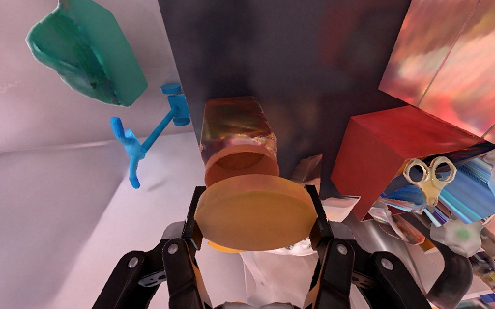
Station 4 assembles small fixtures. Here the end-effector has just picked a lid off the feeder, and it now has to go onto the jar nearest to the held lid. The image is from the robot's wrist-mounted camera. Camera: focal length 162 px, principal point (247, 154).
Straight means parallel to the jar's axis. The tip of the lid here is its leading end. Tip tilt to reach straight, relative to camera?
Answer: 2.0° toward the camera.
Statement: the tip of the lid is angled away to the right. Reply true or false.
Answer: true
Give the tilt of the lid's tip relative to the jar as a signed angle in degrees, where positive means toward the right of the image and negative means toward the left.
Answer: +8.7°
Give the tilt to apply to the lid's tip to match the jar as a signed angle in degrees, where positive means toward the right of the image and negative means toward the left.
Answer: -8.7°
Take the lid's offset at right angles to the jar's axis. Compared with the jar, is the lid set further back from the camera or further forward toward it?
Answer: Further forward
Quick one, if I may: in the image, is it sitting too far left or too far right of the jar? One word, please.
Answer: right
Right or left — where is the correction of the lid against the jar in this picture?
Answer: Left
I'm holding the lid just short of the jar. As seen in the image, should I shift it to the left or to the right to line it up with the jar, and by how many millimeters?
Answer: To the left, 5 mm
